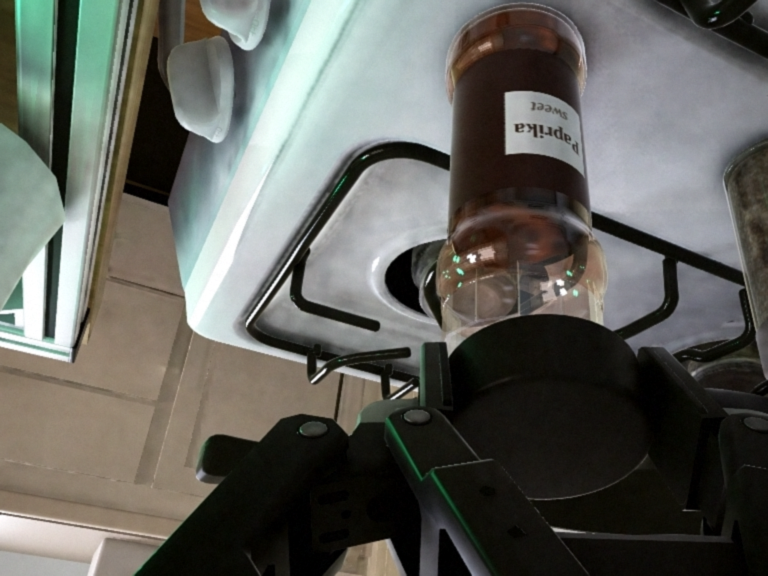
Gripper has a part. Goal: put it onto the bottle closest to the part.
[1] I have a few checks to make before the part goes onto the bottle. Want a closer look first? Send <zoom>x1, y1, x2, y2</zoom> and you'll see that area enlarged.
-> <zoom>398, 206, 768, 576</zoom>
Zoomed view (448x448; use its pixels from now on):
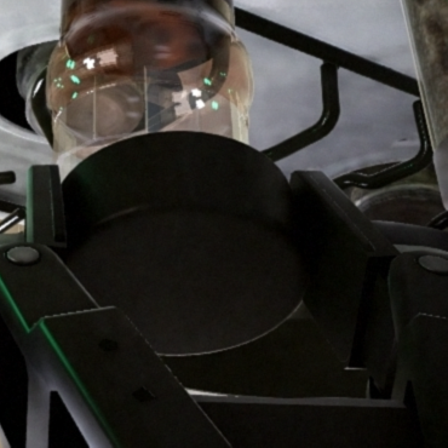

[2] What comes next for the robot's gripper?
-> Tilt the part's back end 4° to the left and 18° further from the camera, pivoting on its leading end. Shift the part 4.1 mm to the left and 4.7 mm further from the camera. Then guide it straight on.
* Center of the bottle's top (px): (149, 176)
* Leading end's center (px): (169, 215)
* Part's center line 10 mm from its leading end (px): (174, 252)
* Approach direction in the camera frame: [0.08, -0.86, 0.50]
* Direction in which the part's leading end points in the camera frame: [0.08, -0.66, 0.75]
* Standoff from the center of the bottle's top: 11.3 mm
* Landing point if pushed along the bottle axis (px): (167, 167)
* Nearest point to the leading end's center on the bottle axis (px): (150, 223)
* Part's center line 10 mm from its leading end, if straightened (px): (171, 260)
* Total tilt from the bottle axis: 19°
